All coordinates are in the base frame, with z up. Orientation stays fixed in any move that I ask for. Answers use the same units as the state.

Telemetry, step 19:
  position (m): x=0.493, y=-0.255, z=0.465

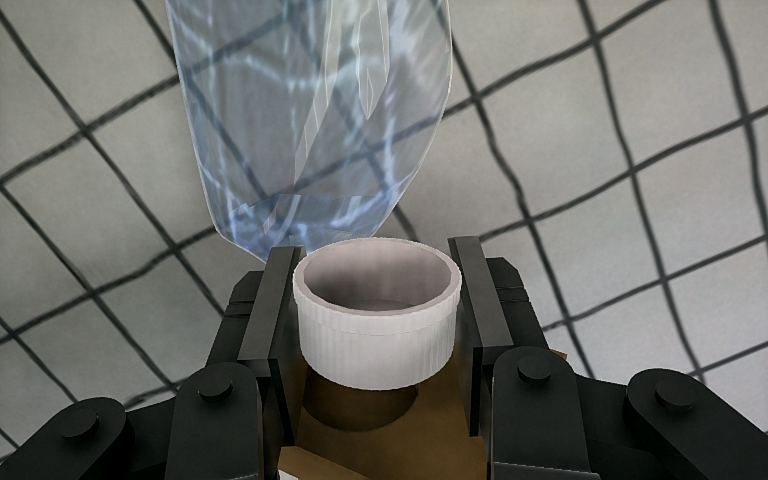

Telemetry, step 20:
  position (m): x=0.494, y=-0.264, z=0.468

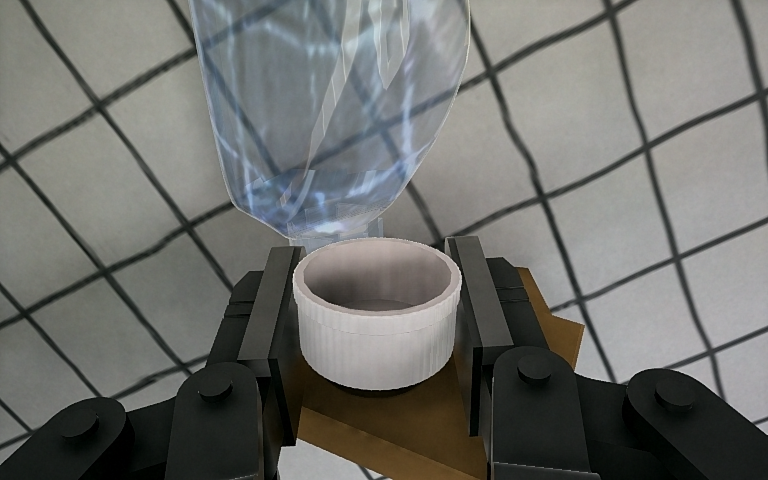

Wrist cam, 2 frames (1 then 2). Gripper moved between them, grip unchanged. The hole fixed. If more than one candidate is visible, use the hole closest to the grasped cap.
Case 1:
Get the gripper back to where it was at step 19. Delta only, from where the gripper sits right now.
x=-0.001, y=0.009, z=-0.003
